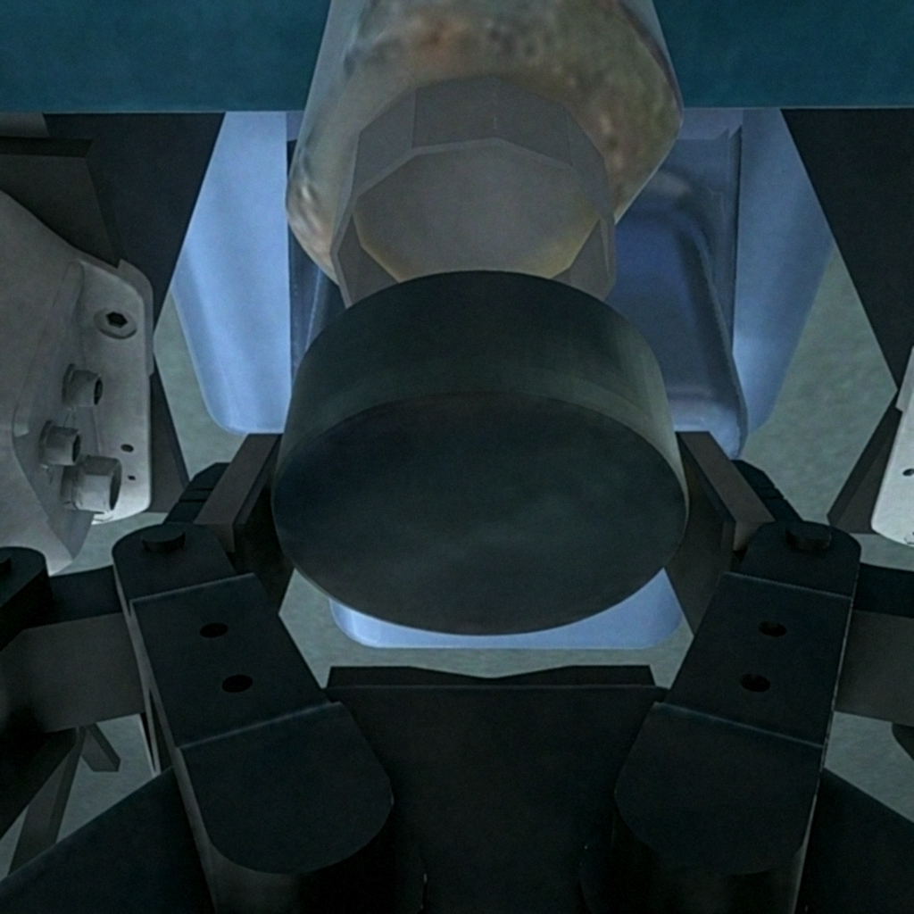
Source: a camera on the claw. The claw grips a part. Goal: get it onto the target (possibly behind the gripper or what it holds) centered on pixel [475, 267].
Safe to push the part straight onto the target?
Yes. It's lined up and straight, so push it straight on.
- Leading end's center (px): (478, 416)
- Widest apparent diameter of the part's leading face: 372 px
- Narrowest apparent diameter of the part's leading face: 256 px
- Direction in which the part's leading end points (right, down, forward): [0.00, -0.76, 0.65]
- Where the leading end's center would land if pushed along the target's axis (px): (476, 270)
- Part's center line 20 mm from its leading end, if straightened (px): (479, 513)
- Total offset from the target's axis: 0.7 mm
